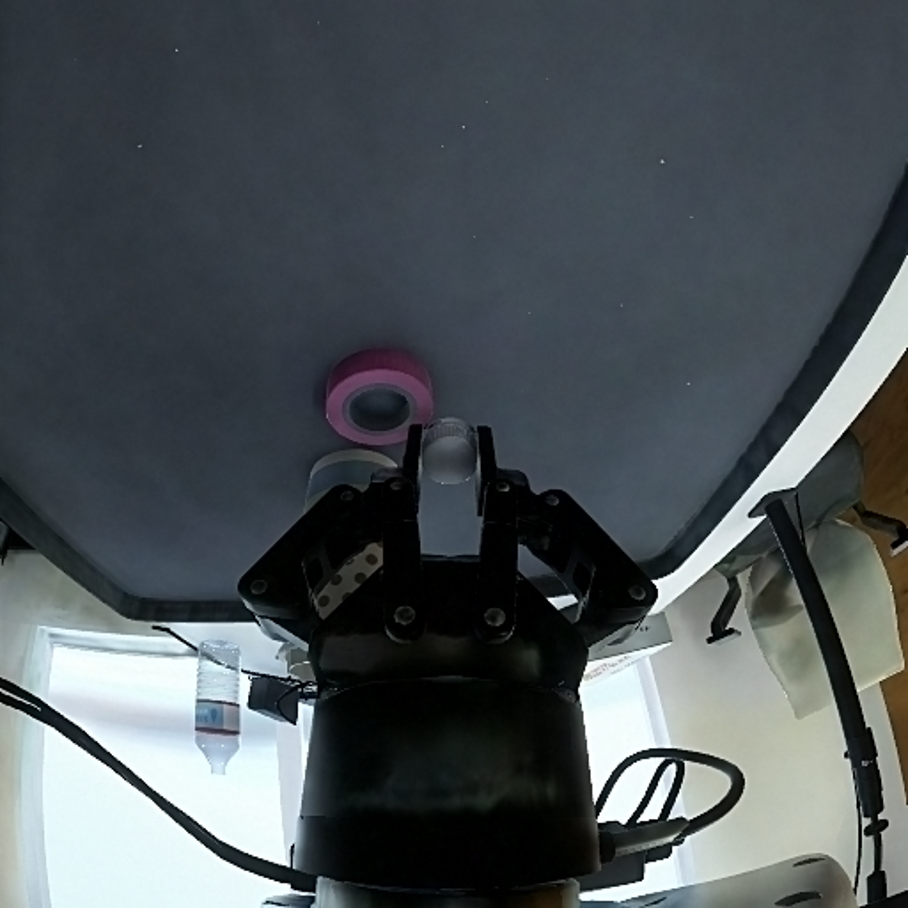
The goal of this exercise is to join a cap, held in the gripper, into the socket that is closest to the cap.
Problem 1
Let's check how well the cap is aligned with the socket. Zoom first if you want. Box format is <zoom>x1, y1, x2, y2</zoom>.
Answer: <zoom>300, 290, 570, 560</zoom>
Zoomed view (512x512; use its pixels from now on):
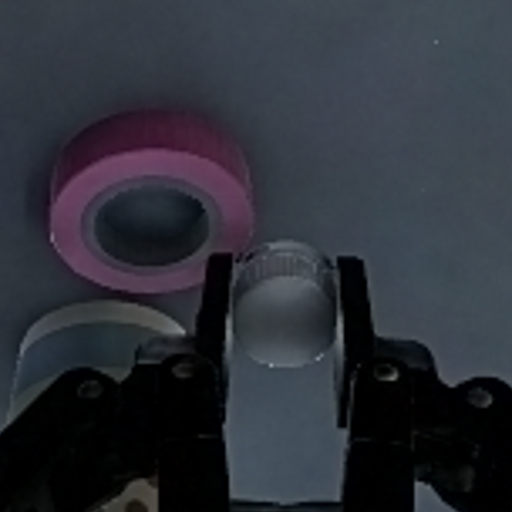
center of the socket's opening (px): [151, 228]
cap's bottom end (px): [285, 288]
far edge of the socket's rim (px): [158, 266]
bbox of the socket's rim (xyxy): [93, 186, 210, 266]
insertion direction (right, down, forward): [-0.13, -0.79, 0.60]
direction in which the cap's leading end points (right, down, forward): [-0.01, -0.54, 0.84]
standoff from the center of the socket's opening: 1.64 cm
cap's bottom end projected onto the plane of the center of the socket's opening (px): [277, 239]
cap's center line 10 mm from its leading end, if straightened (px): [290, 320]

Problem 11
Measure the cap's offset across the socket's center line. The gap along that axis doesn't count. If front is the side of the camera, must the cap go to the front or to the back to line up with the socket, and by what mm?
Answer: To the front, 8.8 mm.

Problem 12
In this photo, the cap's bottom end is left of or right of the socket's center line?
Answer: right

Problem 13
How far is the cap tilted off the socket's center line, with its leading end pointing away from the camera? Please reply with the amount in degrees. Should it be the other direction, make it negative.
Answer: 19.6

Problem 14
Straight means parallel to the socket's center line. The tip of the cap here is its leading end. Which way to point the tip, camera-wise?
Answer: Toward the camera.

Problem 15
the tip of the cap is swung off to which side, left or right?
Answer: right

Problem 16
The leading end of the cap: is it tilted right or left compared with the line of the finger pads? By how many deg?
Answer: 0.4° left
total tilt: 20.6°
